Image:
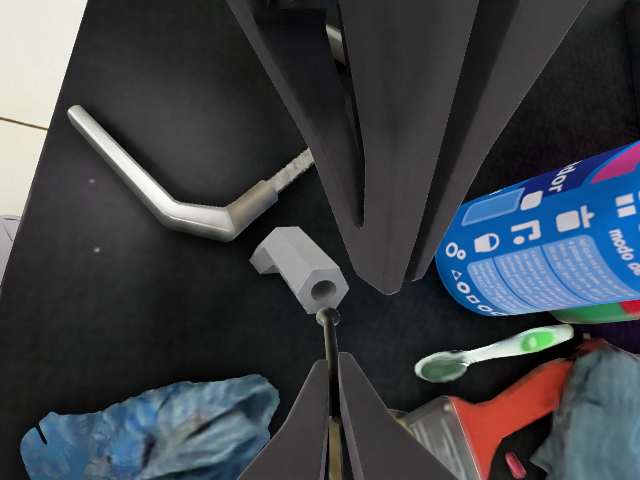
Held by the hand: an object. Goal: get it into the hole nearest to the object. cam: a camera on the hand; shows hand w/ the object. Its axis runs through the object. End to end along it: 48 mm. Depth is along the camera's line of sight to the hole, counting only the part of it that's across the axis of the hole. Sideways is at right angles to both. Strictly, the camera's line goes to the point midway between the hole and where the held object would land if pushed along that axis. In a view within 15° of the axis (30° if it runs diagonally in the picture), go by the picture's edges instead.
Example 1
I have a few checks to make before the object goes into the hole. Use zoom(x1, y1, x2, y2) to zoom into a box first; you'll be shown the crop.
zoom(250, 270, 380, 400)
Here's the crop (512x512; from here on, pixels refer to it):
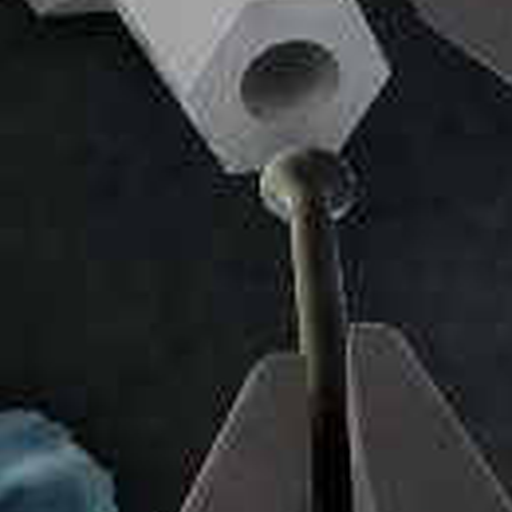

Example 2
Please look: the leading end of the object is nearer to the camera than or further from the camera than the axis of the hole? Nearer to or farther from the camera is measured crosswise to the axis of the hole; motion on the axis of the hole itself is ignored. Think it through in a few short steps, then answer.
Leading end at (307, 180), hole at (290, 83)
Gap along the axis ≈ 2.8 mm
Pushed straight in, it lands at (295, 164)
Its miss has a component of 65.8 px further from the camera
Scale that way ≈ 9.33 px/mm
Offset = 65.8 / 9.33 = 7.1 mm
Final answer: further

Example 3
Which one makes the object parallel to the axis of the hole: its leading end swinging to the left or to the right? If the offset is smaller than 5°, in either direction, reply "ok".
left

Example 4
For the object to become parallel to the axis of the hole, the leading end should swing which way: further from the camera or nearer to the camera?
nearer

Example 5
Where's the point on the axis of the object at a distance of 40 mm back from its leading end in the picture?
(320, 501)

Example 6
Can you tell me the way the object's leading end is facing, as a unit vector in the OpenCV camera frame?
[0.00, -0.34, 0.94]
